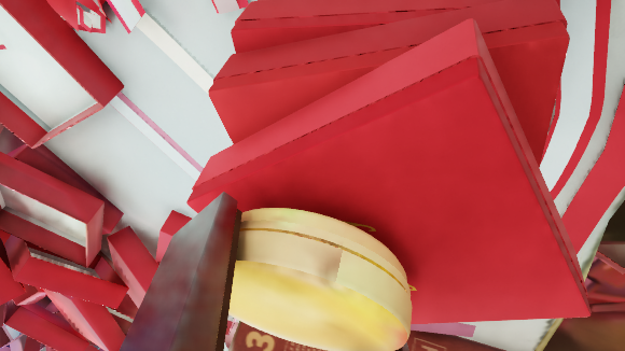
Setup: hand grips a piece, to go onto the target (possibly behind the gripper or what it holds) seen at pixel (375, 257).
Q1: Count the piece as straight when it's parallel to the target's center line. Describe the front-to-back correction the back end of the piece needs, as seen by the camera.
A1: Leaning toward the camera
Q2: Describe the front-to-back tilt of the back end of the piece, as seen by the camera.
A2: Leaning away from the camera
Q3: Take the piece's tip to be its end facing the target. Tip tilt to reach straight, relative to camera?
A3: 5° away from the camera.
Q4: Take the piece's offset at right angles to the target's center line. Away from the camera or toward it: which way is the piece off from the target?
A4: toward
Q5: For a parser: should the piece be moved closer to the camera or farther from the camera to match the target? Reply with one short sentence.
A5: It should be moved farther from the camera.
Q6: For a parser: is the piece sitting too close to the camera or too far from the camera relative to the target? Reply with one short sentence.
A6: It is too close to the camera.
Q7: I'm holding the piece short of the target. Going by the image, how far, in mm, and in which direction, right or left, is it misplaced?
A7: 19.3 mm, left
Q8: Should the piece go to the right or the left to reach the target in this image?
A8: The right
